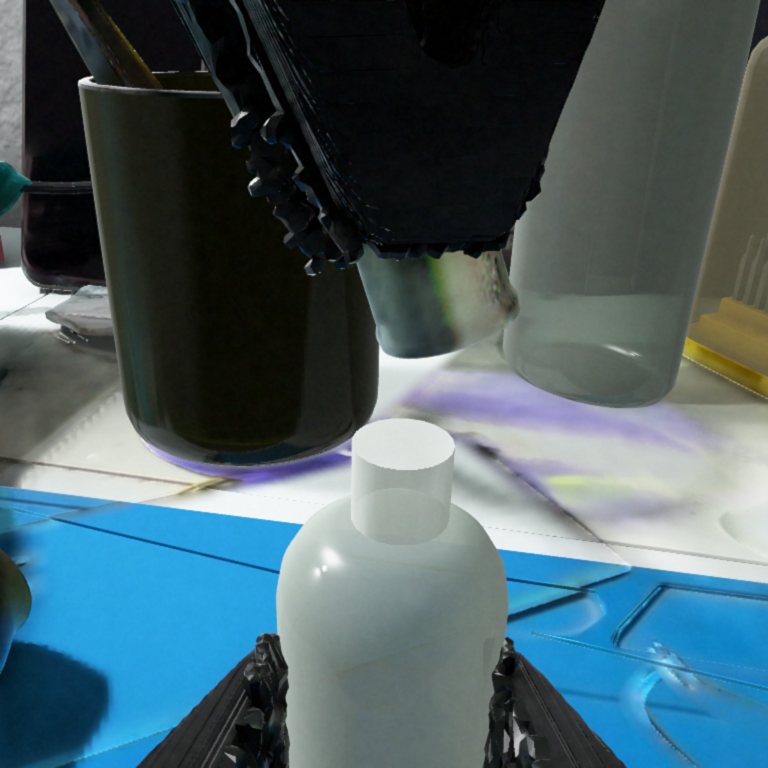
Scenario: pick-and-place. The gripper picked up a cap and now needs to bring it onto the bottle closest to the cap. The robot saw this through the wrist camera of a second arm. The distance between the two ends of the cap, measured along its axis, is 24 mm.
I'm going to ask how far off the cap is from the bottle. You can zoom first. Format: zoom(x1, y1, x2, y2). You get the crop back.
zoom(250, 160, 600, 510)
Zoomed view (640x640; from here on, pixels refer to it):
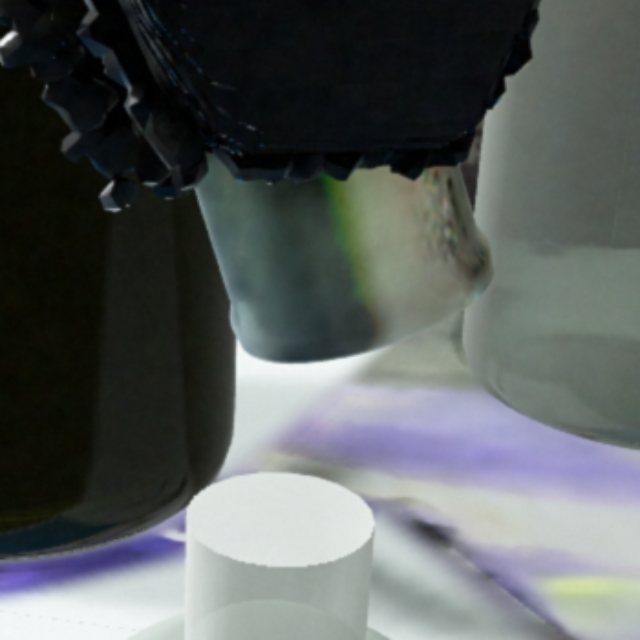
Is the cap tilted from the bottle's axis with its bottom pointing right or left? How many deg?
right, 19 degrees
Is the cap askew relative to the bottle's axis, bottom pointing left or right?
right
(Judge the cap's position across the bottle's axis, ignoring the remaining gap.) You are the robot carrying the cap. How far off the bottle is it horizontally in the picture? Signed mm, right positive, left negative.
+4.1 mm
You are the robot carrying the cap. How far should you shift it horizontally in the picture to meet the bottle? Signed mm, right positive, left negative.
-4.1 mm
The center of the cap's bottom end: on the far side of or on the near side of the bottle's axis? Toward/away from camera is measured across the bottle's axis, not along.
far side
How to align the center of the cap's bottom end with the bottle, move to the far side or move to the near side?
near side
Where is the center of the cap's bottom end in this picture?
x=364, y=302
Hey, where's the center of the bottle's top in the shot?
x=280, y=516
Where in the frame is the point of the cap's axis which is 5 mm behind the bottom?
x=339, y=219
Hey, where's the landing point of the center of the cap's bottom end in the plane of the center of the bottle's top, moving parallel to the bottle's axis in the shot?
x=352, y=491
